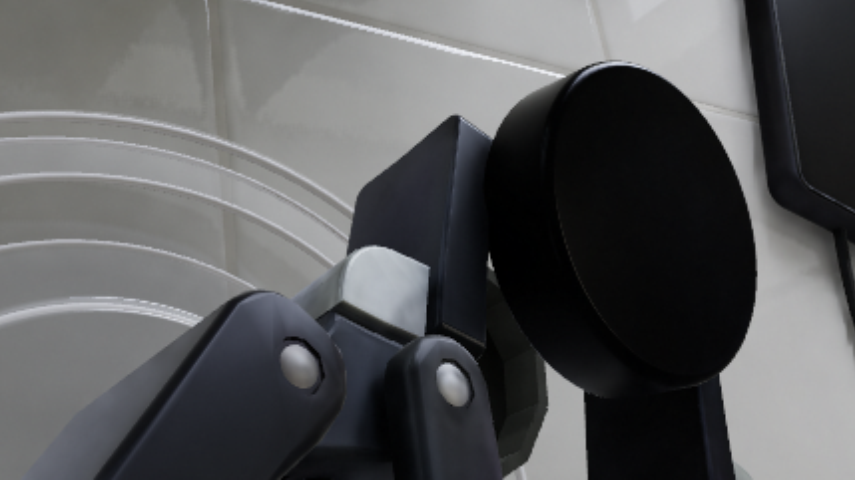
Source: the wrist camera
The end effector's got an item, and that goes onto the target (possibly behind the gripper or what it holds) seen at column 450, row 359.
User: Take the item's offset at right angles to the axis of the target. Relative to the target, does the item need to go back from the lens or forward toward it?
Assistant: Forward toward the lens, 8.4 mm.

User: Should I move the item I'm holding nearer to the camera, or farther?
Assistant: I should move it nearer.

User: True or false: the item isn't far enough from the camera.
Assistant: False

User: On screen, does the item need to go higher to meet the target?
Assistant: No

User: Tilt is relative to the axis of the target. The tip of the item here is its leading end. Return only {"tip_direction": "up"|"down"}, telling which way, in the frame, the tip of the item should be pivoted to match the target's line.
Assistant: {"tip_direction": "down"}

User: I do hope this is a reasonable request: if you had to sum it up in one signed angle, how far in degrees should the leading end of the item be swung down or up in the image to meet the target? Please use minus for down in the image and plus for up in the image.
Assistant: -8°
